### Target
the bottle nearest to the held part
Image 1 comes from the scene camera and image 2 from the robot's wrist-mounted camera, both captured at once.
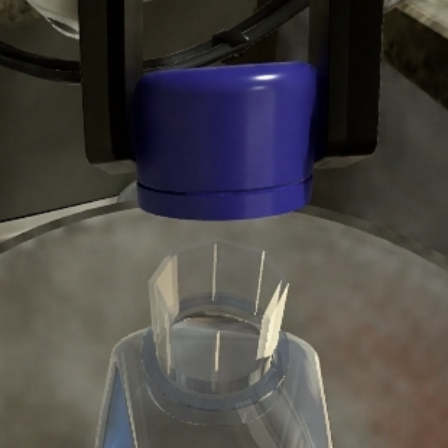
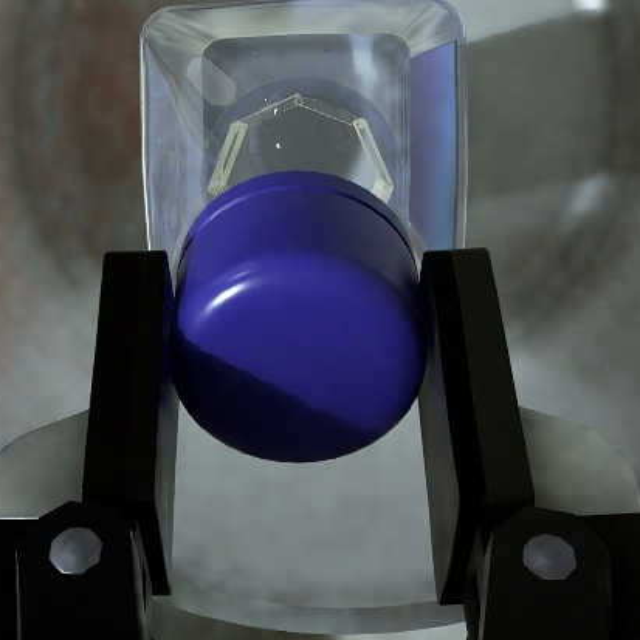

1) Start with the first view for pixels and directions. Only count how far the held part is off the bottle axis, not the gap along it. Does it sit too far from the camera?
Yes.
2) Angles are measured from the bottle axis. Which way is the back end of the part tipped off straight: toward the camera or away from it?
The back end is tipped away from the camera.
